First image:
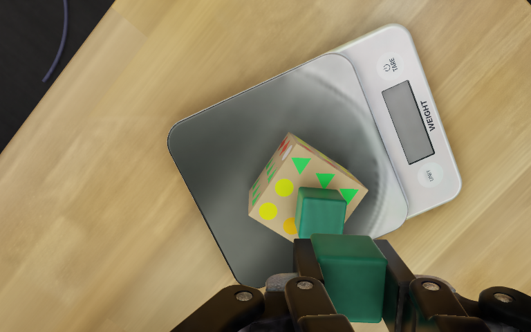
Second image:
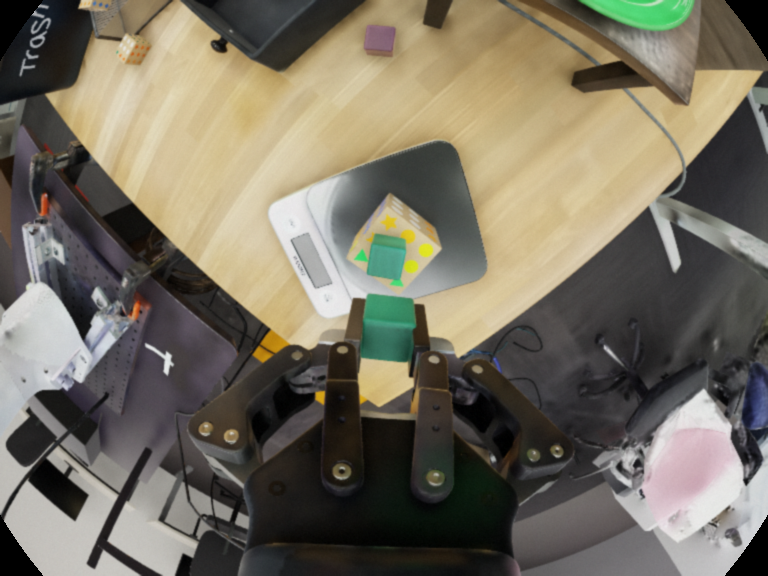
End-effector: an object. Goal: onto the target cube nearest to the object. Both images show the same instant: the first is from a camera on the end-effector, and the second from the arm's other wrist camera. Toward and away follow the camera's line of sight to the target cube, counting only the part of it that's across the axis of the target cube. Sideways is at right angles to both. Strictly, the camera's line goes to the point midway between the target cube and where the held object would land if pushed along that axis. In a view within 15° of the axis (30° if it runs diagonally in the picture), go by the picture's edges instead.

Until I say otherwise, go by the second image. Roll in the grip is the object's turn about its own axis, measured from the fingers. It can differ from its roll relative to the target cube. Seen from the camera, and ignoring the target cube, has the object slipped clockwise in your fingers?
Yes
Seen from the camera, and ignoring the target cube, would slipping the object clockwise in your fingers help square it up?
No
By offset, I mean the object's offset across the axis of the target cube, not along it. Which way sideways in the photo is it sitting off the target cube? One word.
right
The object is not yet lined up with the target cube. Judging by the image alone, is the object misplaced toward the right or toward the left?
Toward the right
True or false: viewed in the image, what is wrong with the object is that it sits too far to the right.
True
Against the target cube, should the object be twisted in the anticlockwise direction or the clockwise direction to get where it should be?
clockwise
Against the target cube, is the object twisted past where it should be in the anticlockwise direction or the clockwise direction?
anticlockwise
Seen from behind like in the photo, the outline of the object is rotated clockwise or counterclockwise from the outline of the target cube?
counterclockwise
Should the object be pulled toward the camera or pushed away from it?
pulled
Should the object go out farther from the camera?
No
